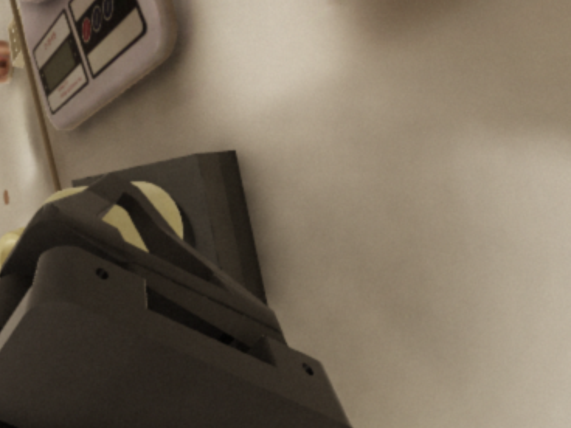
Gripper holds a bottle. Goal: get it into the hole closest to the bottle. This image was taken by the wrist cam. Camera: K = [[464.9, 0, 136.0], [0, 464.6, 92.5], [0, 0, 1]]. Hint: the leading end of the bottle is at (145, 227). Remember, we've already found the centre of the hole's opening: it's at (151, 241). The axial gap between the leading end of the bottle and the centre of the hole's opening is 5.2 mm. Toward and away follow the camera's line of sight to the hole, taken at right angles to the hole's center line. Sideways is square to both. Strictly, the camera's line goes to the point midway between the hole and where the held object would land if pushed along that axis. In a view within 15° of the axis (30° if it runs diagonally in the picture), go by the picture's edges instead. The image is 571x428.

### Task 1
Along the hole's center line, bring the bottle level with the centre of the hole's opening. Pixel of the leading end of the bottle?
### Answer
(151, 225)
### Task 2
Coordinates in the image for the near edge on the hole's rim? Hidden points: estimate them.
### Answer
(193, 229)
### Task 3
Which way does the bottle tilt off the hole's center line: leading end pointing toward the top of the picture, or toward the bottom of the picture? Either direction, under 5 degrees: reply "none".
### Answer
none
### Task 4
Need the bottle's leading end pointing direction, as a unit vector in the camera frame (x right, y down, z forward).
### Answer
[0.57, 0.10, 0.82]
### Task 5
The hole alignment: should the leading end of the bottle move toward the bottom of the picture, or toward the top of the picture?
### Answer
Down
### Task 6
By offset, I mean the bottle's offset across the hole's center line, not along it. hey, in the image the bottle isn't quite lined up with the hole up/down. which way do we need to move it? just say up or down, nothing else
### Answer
down
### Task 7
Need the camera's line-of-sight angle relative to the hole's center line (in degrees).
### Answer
35
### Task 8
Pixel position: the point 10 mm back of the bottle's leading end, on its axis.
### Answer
(131, 230)
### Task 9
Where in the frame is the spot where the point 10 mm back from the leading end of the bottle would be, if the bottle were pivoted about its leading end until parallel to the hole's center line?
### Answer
(131, 231)
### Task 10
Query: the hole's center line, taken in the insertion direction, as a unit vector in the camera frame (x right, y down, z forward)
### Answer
[0.57, 0.08, 0.82]
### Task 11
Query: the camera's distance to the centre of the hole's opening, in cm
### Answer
21.7 cm
